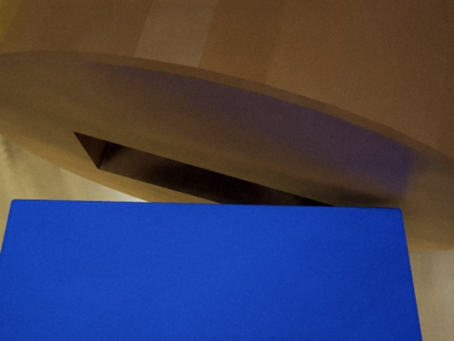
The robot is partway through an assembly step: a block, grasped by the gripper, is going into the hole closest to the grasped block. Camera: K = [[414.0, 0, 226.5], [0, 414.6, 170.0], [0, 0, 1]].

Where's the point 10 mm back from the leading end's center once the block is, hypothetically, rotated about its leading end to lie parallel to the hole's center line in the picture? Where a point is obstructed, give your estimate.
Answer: x=195, y=278
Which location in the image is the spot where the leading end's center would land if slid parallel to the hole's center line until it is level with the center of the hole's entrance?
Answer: x=222, y=177
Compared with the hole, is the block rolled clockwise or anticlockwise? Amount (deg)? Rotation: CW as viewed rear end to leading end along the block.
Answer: Anticlockwise, 6.4 deg
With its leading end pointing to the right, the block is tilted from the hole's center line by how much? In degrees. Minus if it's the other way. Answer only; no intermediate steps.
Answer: -13.3
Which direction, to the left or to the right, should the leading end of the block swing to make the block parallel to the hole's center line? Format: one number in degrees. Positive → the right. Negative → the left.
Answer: 13.3
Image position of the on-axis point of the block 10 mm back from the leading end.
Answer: x=208, y=280
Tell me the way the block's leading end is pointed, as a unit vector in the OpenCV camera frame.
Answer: [0.00, -0.93, 0.38]
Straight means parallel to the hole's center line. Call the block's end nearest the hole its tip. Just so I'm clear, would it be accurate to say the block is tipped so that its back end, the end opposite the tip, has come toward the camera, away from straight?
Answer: Yes
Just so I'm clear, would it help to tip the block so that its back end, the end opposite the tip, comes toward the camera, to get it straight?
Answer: No
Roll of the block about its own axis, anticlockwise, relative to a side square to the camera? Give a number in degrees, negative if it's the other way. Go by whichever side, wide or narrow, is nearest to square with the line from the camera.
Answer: -0.9
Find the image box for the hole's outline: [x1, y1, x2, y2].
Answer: [72, 131, 384, 232]
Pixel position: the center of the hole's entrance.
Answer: x=222, y=191
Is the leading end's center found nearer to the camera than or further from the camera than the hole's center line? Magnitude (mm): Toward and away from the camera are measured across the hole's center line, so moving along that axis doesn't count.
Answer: Nearer, 14 mm
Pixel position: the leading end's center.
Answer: x=209, y=227
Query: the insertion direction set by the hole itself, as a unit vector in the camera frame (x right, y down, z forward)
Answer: [0.24, -0.94, 0.25]
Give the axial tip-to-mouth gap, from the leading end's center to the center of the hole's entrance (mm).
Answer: 10 mm
